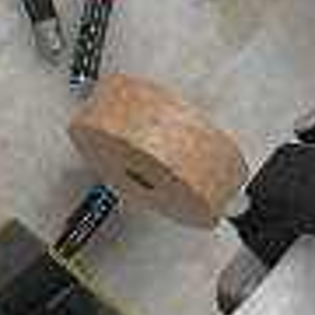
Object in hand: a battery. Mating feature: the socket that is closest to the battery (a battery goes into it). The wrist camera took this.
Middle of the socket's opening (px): (139, 179)
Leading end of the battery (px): (107, 191)
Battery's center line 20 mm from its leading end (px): (70, 240)
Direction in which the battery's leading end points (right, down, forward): [0.61, -0.79, 0.13]
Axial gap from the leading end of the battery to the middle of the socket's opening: 7 mm
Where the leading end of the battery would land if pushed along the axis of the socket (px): (120, 174)
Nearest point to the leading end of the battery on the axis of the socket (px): (126, 197)
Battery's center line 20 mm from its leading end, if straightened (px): (72, 242)

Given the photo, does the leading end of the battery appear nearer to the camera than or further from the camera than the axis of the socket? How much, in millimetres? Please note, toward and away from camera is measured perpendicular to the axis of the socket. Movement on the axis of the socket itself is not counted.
Hard to tell from this view: somewhere between 4 mm nearer and 14 mm further. A closer look or another angle would help.
